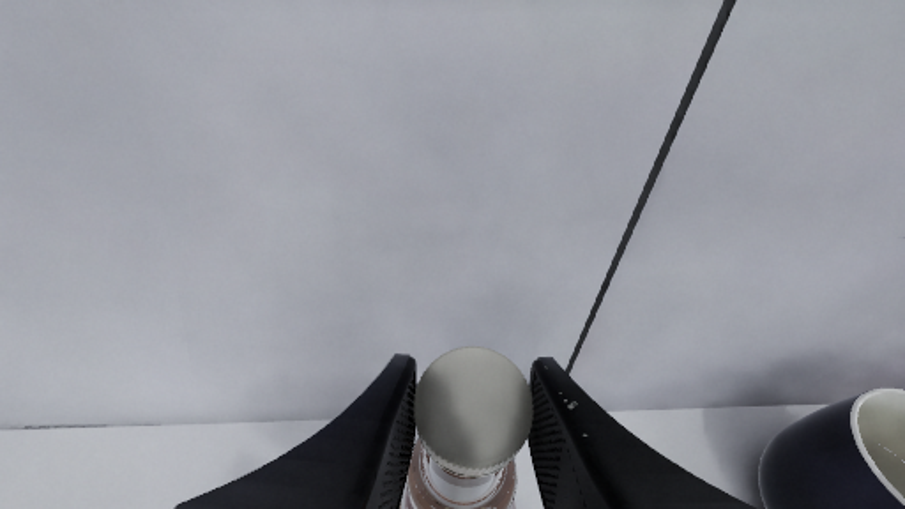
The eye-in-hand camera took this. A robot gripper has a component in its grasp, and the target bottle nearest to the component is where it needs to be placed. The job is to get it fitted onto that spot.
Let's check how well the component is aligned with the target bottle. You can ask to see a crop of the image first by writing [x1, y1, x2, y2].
[330, 279, 560, 509]
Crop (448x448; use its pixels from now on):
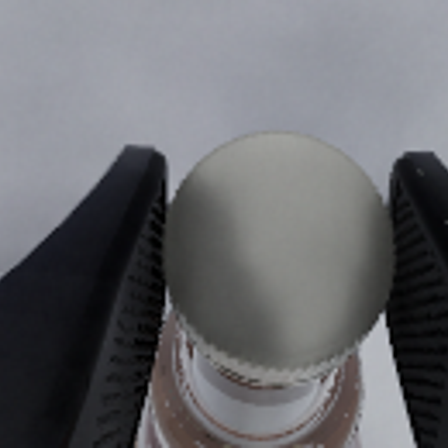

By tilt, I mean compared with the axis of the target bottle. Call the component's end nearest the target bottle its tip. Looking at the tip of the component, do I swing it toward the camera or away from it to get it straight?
Toward

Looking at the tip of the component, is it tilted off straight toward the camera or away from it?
Away

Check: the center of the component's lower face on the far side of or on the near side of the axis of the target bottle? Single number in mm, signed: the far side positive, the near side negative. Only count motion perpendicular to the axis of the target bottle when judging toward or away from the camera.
4

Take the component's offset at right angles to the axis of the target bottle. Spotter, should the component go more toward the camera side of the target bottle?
Yes
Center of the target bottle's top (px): (264, 314)
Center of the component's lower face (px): (274, 266)
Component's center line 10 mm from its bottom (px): (277, 249)
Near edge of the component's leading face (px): (256, 385)
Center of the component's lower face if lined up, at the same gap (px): (267, 291)
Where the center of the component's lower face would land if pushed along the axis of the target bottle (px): (270, 291)
